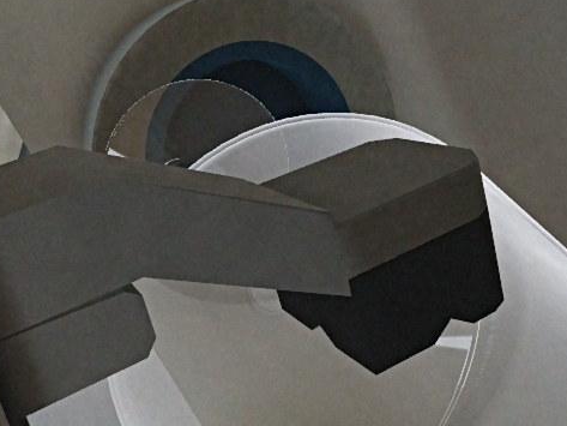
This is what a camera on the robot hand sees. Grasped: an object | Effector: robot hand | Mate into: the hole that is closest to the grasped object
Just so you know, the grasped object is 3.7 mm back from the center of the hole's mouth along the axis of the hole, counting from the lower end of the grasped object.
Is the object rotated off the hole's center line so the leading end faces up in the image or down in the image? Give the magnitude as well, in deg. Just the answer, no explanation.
up, 1°

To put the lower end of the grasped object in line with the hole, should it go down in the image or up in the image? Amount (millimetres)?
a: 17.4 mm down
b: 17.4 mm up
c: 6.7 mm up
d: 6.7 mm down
c

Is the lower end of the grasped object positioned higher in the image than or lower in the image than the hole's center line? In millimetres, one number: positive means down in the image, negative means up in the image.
6.7
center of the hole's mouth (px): (253, 151)
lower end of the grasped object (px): (197, 173)
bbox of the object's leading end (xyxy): [102, 79, 287, 263]
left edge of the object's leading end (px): (102, 176)
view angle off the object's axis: 16°
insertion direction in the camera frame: [-0.25, -0.15, 0.96]
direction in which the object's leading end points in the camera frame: [-0.18, -0.16, 0.97]
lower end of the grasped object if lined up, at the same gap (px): (256, 153)
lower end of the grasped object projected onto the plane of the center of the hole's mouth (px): (194, 171)
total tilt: 4°
